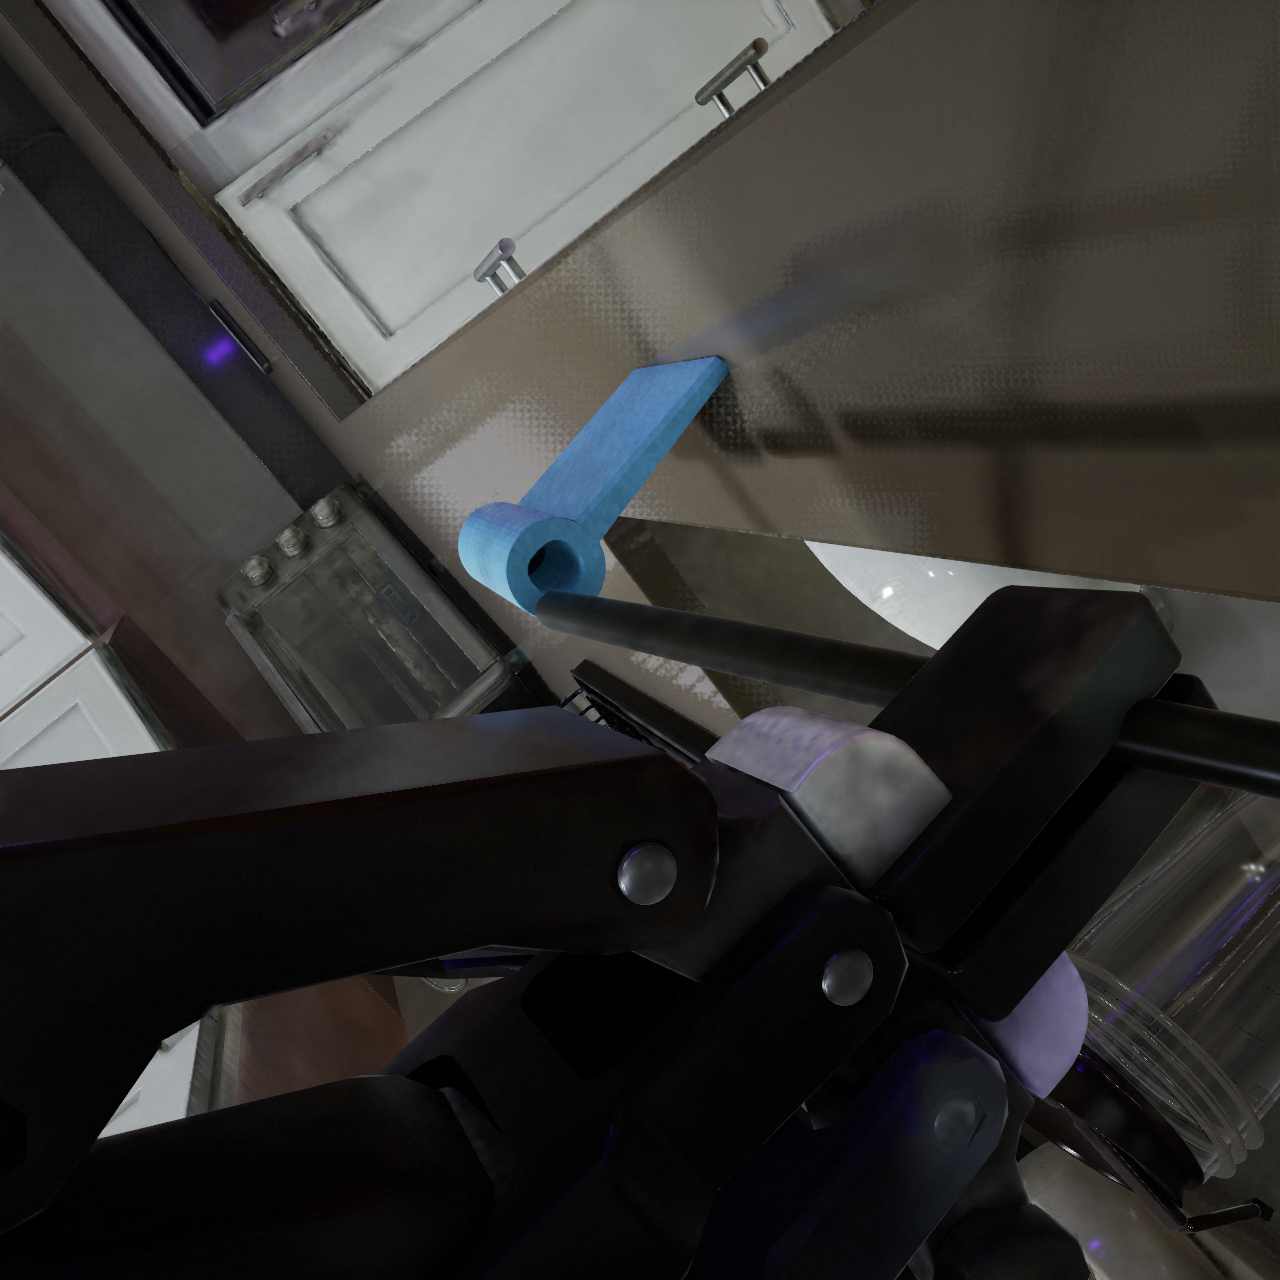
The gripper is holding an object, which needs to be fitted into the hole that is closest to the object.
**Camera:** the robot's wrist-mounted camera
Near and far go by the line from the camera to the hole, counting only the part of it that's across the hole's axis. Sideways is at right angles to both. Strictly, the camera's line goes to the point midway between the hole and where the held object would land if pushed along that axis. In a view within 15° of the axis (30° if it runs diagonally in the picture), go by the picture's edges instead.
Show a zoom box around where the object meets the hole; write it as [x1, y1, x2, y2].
[400, 500, 640, 740]
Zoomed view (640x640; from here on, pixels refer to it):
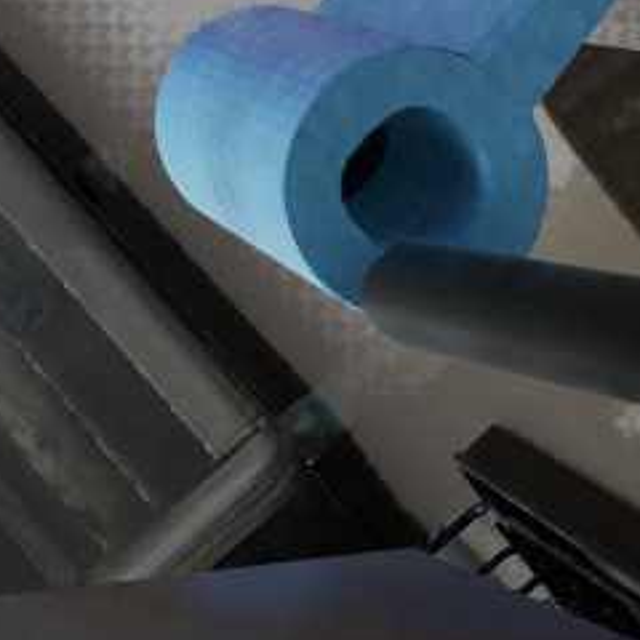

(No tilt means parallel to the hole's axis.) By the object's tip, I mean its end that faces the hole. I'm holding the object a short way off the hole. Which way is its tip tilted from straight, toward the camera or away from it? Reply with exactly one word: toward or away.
toward

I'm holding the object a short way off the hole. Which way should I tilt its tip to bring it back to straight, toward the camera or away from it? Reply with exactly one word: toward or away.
away

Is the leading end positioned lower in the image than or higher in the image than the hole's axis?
Lower
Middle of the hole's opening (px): [417, 185]
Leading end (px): [404, 291]
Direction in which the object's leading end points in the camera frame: [-0.39, -0.09, 0.92]
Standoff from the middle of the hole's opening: 9 mm
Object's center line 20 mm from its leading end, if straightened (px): [469, 329]
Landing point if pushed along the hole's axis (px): [379, 277]
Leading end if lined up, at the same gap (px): [444, 197]
